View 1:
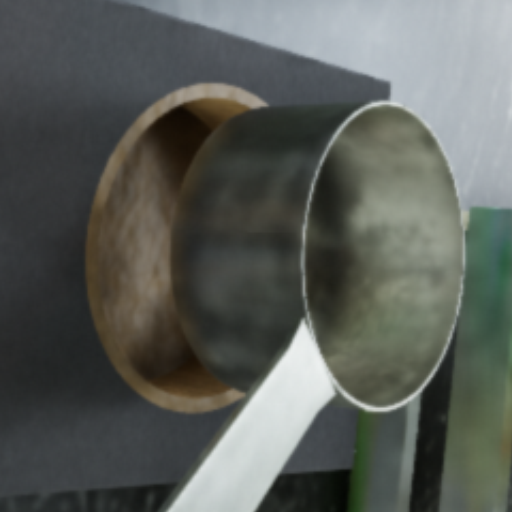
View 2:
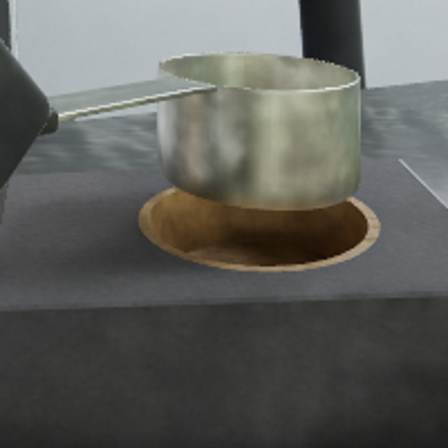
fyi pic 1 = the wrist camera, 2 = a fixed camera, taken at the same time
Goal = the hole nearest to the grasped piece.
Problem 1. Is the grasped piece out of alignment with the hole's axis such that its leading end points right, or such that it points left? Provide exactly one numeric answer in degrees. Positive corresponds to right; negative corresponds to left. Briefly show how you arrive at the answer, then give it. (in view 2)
Leading end at [256, 181]
20 mm back along its center line: [256, 87]
If it were straight, that would be at [250, 89]
The difference has a component of 6.5 px right
At about 4.77 px/mm, that's 6.5 / 4.77 = 1.4 mm
Its tail end leans asin(1.4 / 20) = 4° that way, so its leading end points left
Answer: -4
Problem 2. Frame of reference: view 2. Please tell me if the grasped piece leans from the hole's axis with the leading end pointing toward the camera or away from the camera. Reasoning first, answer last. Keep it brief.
Leading end at [256, 181]
20 mm back along its center line: [256, 87]
If it were straight, that would be at [250, 89]
The difference has a component of 1.6 px away from the camera
At about 1.26 px/mm, that's 1.6 / 1.26 = 1.3 mm
Its tail end leans asin(1.3 / 20) = 4° that way, so its leading end points toward the camera
Answer: Toward
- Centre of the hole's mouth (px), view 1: [213, 246]
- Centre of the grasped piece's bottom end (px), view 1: [254, 248]
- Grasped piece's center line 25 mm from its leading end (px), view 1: [398, 254]
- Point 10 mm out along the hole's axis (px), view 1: [261, 252]
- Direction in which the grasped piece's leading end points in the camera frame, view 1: [-0.79, 0.04, 0.61]
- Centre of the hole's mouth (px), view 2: [255, 218]
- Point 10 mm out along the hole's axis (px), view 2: [252, 171]
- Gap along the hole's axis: 7.6 mm
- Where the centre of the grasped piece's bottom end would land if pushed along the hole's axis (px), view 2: [259, 217]
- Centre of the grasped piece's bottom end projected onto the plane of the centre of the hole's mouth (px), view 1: [217, 244]
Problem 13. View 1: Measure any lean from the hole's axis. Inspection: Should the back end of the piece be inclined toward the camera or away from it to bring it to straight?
The back end should be inclined 4° toward the camera.
